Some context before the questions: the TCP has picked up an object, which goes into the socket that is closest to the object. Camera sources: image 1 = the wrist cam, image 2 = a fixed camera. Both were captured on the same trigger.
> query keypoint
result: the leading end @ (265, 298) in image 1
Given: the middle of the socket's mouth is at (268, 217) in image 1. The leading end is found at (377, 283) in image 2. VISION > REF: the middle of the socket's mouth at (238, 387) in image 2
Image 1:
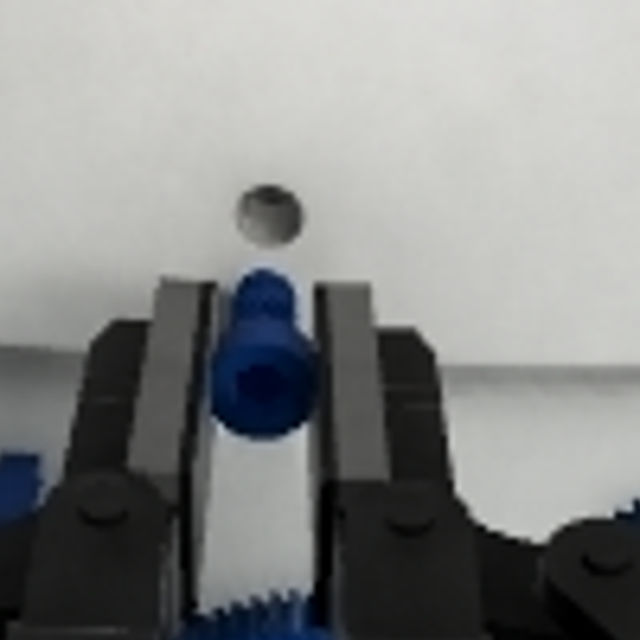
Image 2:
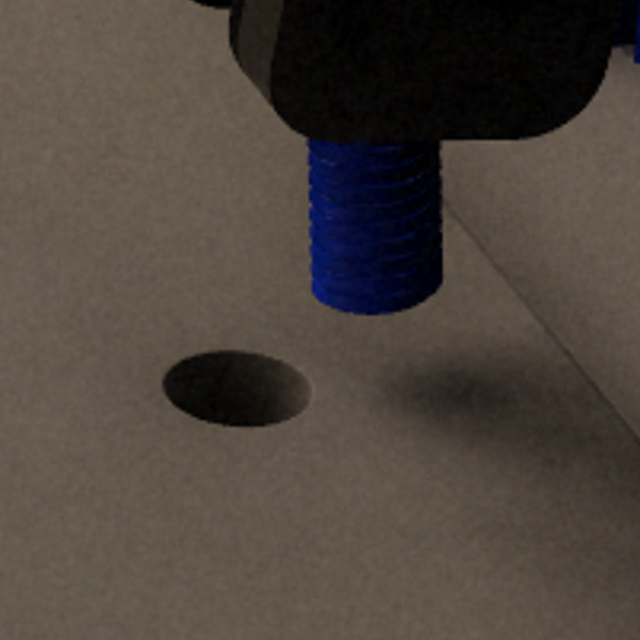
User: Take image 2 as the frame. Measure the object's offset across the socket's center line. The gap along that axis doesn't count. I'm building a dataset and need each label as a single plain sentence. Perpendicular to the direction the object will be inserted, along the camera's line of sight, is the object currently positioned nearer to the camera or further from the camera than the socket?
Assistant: It is positioned further from the camera.
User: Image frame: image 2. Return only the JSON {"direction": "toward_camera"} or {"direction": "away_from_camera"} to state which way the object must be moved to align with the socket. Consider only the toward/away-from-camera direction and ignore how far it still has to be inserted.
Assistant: {"direction": "toward_camera"}
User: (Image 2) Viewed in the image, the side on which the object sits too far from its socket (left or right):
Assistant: Right
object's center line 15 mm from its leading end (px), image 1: (263, 346)
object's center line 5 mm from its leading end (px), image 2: (375, 212)
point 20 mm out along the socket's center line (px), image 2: (260, 101)
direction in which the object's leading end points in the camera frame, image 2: [0.01, 0.87, 0.48]
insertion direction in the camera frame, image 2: [-0.08, 0.88, 0.48]
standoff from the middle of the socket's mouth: 6 mm
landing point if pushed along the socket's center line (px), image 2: (369, 369)
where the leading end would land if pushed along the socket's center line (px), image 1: (267, 276)
